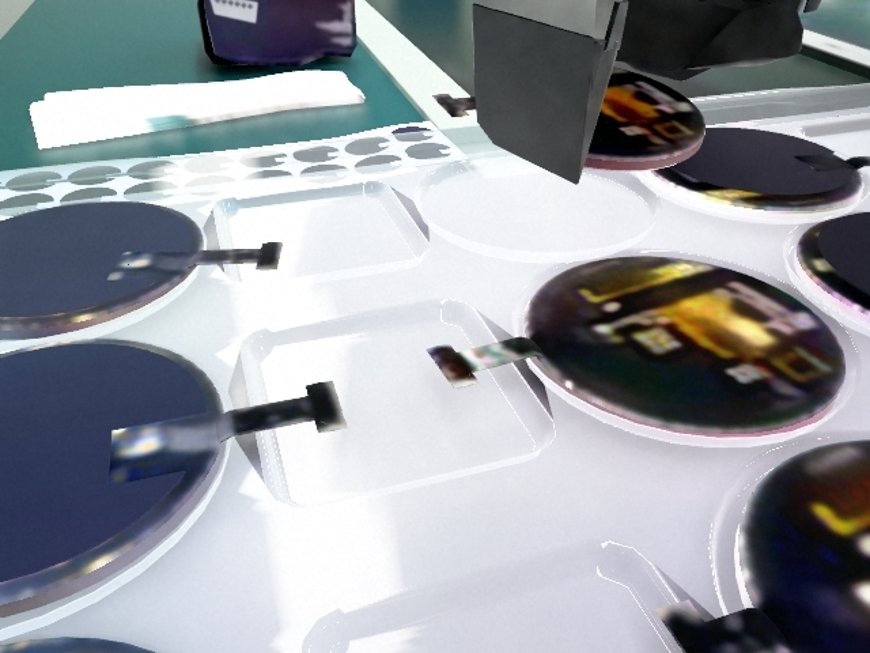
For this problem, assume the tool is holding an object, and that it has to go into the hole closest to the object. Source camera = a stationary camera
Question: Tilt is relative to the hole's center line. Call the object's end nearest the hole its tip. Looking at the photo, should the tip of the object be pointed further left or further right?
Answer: It should be pointed further right.
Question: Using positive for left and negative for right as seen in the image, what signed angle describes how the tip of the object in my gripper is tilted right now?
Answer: 6.0°
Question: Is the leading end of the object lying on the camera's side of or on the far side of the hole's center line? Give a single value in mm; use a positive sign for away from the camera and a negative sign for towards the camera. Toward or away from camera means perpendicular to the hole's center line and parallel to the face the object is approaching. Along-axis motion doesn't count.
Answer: 11.0
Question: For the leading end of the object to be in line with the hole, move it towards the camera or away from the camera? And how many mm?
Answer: 11.0 mm towards
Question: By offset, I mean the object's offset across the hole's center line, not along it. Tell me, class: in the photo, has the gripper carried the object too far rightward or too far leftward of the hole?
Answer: It has carried it too far rightward.
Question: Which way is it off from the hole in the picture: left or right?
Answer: Right
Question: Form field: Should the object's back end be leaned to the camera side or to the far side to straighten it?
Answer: The back end should be leaned 6.2° to the far side.
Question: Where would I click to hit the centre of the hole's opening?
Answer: x=536, y=195
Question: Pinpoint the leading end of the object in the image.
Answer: x=588, y=117
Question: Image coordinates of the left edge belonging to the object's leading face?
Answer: x=478, y=100
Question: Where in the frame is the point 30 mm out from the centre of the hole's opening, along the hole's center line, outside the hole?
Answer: x=548, y=41
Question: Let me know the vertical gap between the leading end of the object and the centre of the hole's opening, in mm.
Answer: 13.1
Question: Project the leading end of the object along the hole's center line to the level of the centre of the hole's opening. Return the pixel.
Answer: x=581, y=177
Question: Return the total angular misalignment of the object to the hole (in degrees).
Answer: 8.6
